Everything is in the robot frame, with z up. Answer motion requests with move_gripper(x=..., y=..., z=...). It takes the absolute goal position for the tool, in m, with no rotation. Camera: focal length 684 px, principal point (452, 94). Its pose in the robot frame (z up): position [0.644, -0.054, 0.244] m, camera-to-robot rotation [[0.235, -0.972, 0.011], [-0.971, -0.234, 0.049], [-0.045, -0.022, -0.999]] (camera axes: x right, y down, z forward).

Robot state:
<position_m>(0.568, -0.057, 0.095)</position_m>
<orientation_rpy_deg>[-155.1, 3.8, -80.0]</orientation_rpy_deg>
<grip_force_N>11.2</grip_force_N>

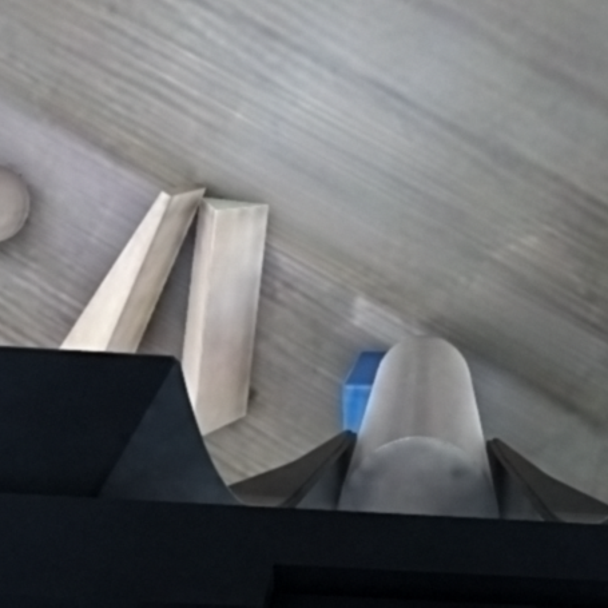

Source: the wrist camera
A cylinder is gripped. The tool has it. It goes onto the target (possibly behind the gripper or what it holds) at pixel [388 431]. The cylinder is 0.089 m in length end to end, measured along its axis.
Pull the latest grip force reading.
11.2 N
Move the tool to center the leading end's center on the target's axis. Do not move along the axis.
move_gripper(x=0.549, y=-0.050, z=0.095)
